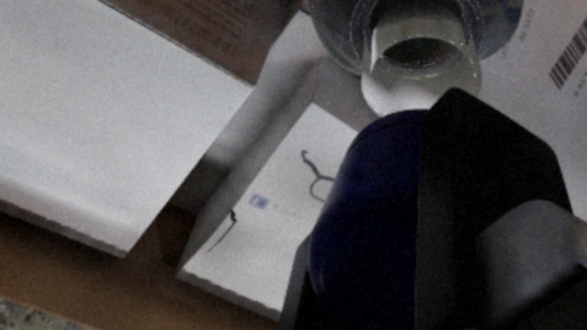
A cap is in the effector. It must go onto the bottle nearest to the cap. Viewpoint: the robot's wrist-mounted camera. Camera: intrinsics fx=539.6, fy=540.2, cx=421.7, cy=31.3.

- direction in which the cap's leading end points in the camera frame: [0.14, -0.38, 0.91]
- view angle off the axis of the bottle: 35°
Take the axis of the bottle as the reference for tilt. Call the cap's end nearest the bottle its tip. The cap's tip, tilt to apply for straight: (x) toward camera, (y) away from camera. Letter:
x
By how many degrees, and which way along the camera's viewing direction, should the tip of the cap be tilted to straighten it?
8° toward the camera
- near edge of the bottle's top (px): (417, 29)
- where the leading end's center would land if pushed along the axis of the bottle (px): (422, 98)
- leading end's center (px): (428, 185)
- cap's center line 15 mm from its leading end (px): (415, 250)
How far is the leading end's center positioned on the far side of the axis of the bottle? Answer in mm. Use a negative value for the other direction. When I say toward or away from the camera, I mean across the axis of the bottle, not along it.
4.0
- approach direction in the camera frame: [-0.05, -0.49, 0.87]
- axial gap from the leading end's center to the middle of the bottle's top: 24.9 mm
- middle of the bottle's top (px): (421, 82)
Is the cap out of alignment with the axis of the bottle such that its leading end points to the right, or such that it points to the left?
right
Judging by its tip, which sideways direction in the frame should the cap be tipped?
Left
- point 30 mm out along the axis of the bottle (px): (430, 190)
